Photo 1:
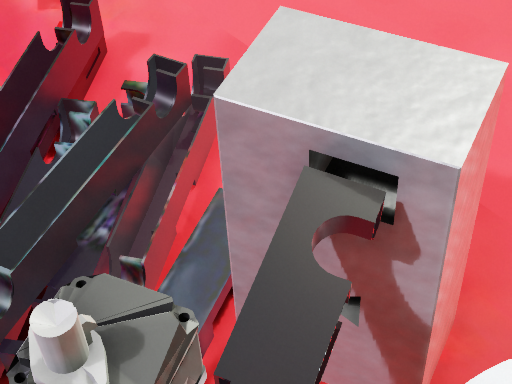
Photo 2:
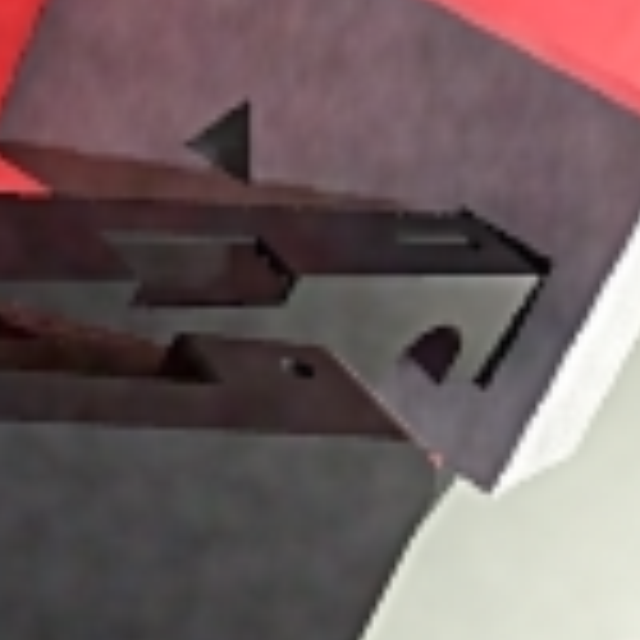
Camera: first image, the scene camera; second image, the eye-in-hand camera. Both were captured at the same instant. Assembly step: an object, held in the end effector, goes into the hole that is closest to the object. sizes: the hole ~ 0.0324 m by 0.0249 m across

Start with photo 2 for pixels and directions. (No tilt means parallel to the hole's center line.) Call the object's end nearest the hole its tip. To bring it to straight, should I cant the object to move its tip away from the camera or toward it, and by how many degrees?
Tip away from the camera, 10°

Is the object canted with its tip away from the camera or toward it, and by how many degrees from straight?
Tip toward the camera, 10°

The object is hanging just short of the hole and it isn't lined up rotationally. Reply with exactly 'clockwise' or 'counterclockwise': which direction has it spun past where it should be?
clockwise

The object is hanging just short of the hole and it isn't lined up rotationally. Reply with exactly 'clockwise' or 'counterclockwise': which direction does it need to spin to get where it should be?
counterclockwise

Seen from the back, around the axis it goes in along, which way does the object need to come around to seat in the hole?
Counterclockwise

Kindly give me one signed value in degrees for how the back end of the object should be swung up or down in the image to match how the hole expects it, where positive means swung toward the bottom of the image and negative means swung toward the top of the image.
+5°

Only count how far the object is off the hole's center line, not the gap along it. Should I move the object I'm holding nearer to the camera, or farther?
I should move it farther.
